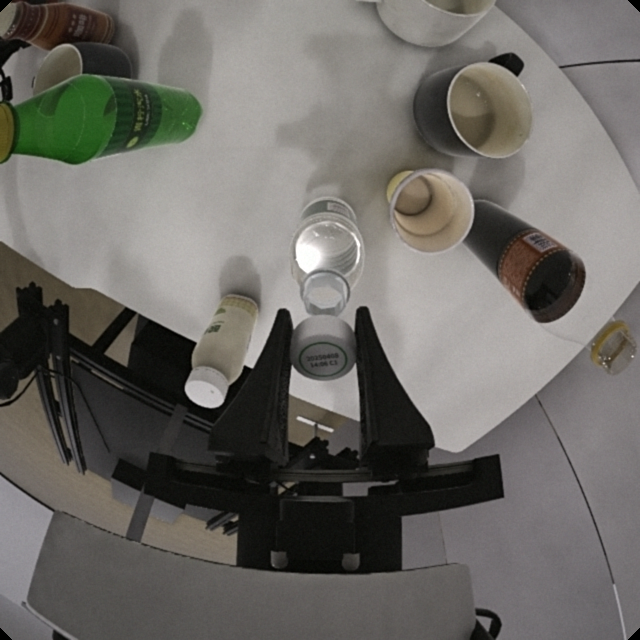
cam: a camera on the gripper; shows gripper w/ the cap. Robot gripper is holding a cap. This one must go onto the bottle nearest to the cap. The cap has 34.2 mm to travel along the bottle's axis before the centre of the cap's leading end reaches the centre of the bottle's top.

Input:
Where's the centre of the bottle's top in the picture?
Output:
(324, 303)
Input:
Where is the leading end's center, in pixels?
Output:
(323, 339)
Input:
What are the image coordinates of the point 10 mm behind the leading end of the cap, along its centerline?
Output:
(323, 353)
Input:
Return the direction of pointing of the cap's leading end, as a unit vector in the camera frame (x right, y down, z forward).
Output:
[0.03, -0.60, 0.80]
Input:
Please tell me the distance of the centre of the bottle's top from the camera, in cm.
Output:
17.8 cm
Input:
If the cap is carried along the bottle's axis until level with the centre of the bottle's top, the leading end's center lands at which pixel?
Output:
(324, 303)
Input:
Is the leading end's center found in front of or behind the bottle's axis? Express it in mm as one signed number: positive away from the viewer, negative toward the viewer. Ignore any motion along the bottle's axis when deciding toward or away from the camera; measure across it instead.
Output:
0.2
